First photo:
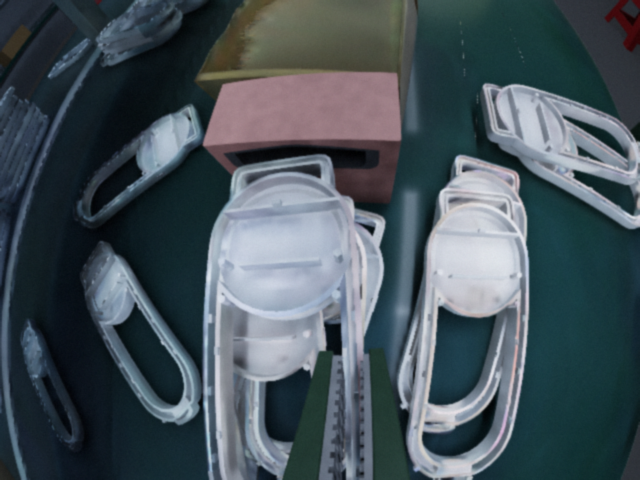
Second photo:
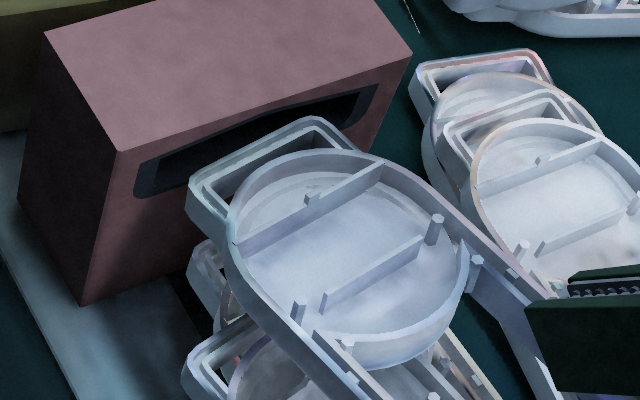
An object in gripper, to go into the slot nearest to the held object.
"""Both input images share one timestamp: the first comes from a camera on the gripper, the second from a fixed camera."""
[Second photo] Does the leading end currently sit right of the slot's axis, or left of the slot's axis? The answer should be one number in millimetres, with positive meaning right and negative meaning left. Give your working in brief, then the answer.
Leading end at (247, 157), slot at (259, 136)
Gap along the axis ≈ 5.0 mm
Pushed straight in, it lands at (238, 143)
Its miss has a component of 21.3 px left
Scale that way ≈ 3.67 px/mm
Offset = 21.3 / 3.67 = 5.8 mm
Answer: -5.8
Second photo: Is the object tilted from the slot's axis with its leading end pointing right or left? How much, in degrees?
11 degrees left
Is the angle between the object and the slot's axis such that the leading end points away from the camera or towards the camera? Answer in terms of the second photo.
Away
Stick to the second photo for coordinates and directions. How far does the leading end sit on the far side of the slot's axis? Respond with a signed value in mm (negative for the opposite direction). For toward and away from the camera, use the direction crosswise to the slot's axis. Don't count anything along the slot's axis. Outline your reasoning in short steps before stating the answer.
The second photo: leading end at (247, 157), slot at (259, 136)
The first photo: leading end at (283, 165), slot at (298, 157)
Let g be the gap along the axis, d the offset away from the second photo's camera, and s the offset to the right in the second photo
s ≈ -5.8 mm
In the second photo it looks 2.6 mm out along the axis: 0.9 g + 0.45 d = 2.6
In the first photo it looks -6.9 mm across the axis (right is positive): 0.74 d + 0.67 s = -6.9
Solving: g = 4.9 mm, d = -4.1 mm
Answer: -4.1
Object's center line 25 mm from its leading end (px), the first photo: (281, 211)
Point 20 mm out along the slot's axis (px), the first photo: (293, 194)
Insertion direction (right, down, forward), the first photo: [0.09, -0.97, 0.23]
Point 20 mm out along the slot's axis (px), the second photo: (296, 192)
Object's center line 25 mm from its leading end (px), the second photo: (307, 215)
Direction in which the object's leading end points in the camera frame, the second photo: [-0.66, -0.63, 0.42]
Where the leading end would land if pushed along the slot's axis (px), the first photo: (284, 156)
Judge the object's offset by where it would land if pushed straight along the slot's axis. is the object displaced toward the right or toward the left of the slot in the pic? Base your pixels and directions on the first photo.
toward the left
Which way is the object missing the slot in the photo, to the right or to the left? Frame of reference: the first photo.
It's missing it to the left.
